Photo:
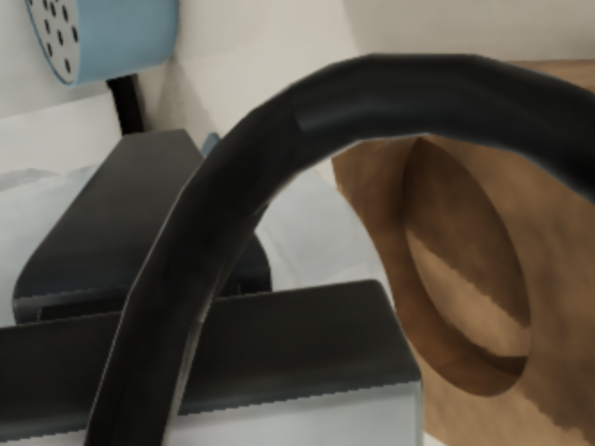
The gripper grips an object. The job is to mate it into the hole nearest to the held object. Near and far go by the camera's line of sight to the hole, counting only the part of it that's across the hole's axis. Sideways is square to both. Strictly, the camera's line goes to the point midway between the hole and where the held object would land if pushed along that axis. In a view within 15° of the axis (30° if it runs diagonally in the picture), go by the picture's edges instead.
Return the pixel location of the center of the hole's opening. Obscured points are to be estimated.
(436, 265)
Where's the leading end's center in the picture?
(315, 274)
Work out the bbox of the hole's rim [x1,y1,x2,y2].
[363, 136, 531, 396]
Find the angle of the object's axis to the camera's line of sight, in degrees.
61 deg
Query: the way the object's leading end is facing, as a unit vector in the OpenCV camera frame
[0.80, -0.26, 0.53]
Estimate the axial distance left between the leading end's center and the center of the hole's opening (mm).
33 mm
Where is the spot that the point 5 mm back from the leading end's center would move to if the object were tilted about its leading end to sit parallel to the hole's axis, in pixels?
(294, 282)
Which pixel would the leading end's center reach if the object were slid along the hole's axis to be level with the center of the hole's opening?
(440, 227)
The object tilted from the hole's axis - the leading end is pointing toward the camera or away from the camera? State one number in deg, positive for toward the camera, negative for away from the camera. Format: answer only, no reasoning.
-6
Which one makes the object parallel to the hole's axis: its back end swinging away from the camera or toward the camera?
away
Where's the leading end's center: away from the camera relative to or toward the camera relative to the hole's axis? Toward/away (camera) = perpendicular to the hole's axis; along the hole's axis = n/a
toward
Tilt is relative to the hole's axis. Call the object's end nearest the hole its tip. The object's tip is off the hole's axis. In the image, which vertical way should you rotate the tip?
Down
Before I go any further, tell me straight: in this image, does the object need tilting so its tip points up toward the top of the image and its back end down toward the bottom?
No
